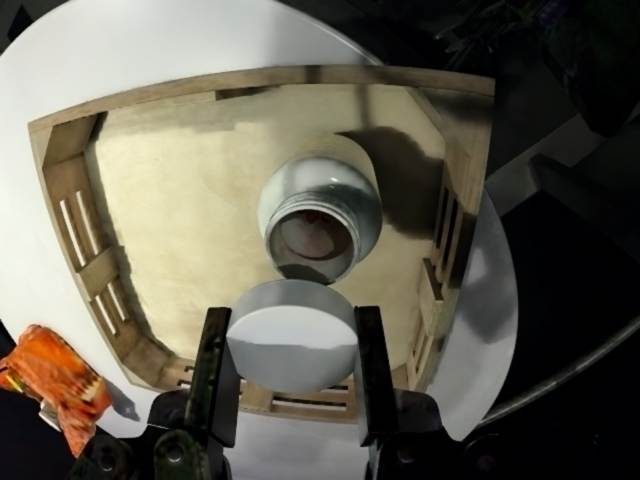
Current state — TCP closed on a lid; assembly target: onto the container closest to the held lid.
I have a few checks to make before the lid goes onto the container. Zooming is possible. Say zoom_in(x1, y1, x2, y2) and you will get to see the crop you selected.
zoom_in(170, 130, 470, 430)
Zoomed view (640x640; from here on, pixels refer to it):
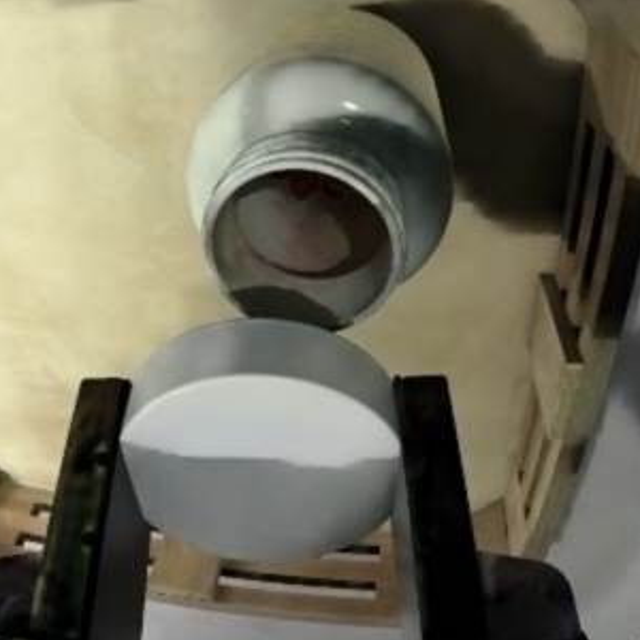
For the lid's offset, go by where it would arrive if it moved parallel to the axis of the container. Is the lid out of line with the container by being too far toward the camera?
No
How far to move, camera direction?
11.8 mm toward the camera.
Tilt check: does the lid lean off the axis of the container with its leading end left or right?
left
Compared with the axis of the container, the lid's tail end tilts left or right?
right
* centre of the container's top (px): (299, 253)
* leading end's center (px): (264, 426)
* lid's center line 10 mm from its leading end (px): (261, 478)
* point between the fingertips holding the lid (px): (265, 413)
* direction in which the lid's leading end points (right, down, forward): [-0.03, -0.49, 0.87]
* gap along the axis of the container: 30.1 mm
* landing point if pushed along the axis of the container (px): (293, 309)
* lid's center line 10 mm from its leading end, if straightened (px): (251, 477)
